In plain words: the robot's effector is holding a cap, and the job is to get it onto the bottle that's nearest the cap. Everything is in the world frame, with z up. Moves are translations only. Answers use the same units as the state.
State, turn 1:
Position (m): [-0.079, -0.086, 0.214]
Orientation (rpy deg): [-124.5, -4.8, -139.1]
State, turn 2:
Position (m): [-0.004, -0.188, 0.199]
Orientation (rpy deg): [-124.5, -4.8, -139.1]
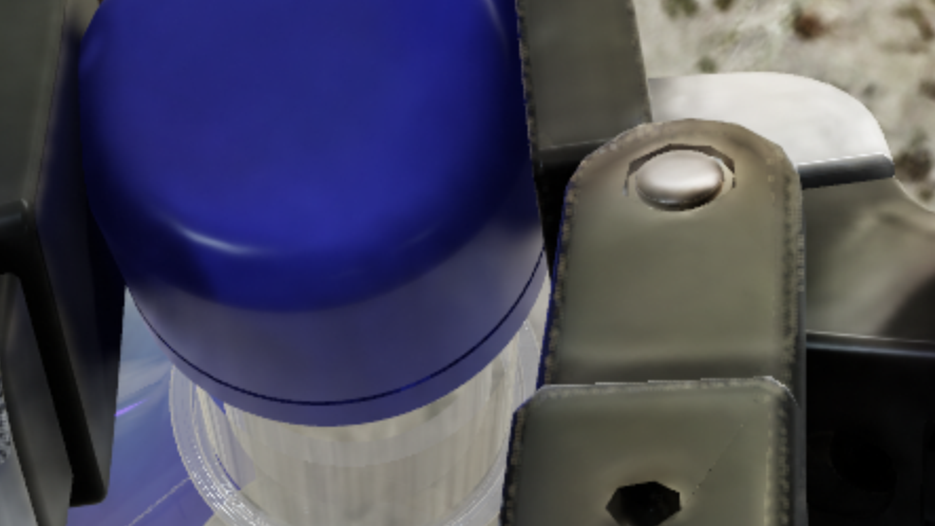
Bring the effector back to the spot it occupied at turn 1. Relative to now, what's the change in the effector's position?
[-0.075, 0.102, 0.015]

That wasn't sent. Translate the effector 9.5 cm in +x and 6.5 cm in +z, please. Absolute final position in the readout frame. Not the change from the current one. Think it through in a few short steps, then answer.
Now at [-0.004, -0.188, 0.199]
Move by [0.095, 0.000, 0.065]
x: -0.004 + 0.095 = 0.091
y: -0.188 + 0.000 = -0.188
z: 0.199 + 0.065 = 0.264
Answer: [0.091, -0.188, 0.264]
